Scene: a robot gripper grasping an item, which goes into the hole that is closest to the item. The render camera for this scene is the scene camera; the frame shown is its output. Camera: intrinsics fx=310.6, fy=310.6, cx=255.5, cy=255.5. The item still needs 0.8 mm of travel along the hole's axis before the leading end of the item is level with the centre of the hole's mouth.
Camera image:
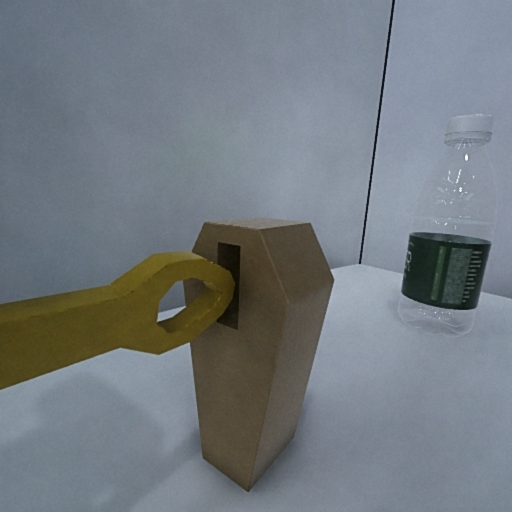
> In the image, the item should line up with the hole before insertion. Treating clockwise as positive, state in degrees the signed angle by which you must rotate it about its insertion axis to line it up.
-9°

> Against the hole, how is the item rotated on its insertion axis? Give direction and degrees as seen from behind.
Clockwise 9°

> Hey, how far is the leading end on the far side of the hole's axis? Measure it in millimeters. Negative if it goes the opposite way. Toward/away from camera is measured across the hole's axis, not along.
0.3

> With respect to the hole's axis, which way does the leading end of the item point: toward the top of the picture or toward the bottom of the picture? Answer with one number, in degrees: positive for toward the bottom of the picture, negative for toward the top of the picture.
3

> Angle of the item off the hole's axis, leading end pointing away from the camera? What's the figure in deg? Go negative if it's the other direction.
1

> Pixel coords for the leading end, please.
(225, 287)

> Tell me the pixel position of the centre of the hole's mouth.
(227, 286)

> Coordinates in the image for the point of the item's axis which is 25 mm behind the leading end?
(167, 302)

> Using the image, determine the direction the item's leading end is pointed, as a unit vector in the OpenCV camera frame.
[0.60, -0.10, 0.80]

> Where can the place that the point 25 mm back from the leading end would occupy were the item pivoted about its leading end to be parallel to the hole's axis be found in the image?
(167, 306)

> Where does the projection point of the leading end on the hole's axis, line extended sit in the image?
(226, 286)

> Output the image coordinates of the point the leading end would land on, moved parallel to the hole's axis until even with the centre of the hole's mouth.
(227, 286)
